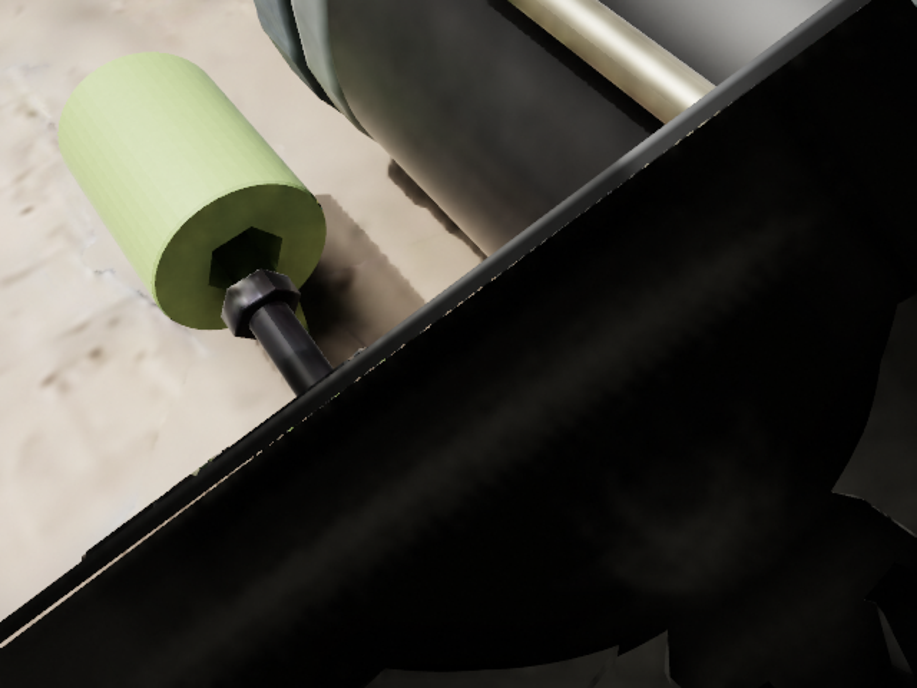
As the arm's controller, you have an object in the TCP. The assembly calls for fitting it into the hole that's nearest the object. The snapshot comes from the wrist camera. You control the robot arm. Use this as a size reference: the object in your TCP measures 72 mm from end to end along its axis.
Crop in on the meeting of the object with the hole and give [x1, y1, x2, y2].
[110, 130, 360, 380]
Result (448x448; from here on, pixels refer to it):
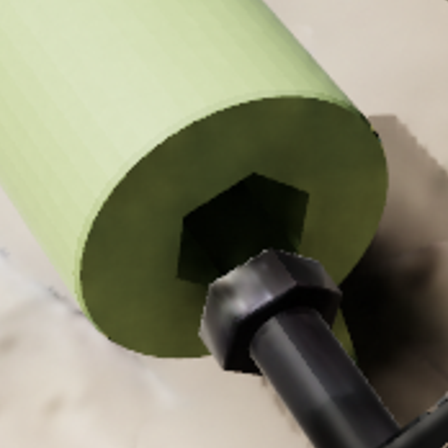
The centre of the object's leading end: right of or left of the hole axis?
left
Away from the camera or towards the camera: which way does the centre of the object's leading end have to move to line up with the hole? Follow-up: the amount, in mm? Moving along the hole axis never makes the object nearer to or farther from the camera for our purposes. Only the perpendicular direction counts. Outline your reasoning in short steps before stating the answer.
Leading end at (257, 294), hole at (243, 235)
Gap along the axis ≈ 3.8 mm
Pushed straight in, it lands at (238, 269)
Its miss has a component of 24.7 px away from the camera
Scale that way ≈ 6.87 px/mm
Offset = 24.7 / 6.87 = 3.6 mm
=> 3.6 mm towards
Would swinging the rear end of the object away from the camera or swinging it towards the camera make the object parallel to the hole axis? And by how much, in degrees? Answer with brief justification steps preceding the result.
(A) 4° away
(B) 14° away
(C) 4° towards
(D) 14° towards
Leading end at (257, 294)
10 mm back along its center line: (309, 369)
If it were straight, that would be at (309, 364)
The difference has a component of 4.2 px away from the camera
At about 6.19 px/mm, that's 4.2 / 6.19 = 0.7 mm
Its rear end leans asin(0.7 / 10) = 4° that way, so its leading end points towards the camera
=> C
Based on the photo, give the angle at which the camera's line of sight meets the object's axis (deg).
56
